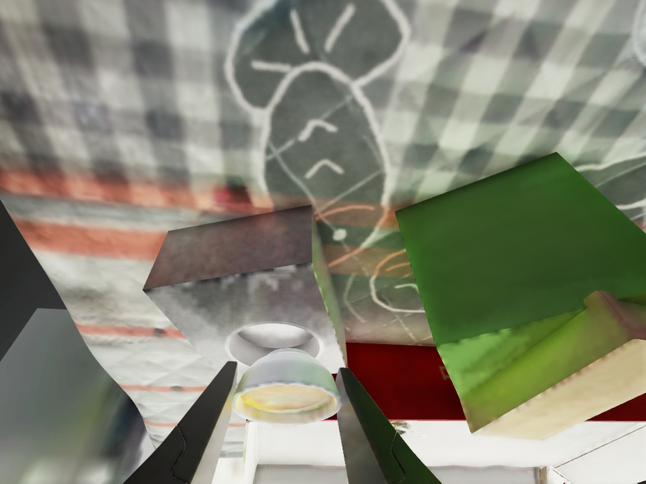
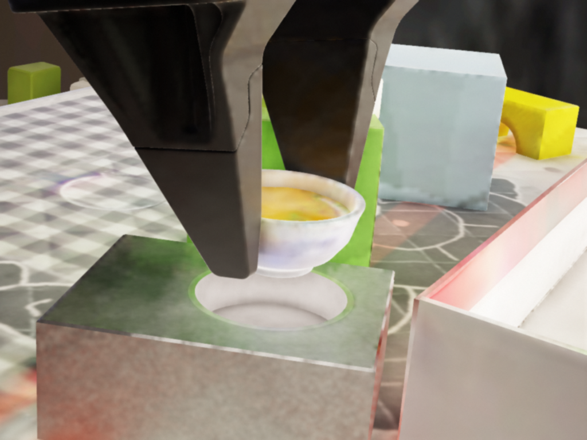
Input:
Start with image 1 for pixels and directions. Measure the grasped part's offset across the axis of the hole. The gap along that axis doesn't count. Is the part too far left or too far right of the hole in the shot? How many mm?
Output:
Right, 6.1 mm

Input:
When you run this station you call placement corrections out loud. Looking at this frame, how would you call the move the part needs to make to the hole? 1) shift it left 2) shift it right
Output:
1

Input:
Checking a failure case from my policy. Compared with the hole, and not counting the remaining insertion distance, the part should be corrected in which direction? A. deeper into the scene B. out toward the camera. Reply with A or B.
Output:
A

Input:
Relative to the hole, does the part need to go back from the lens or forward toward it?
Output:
Back from the lens, 2.3 mm.

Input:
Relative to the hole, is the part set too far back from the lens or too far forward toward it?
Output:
Too far forward toward the lens, 2.3 mm.
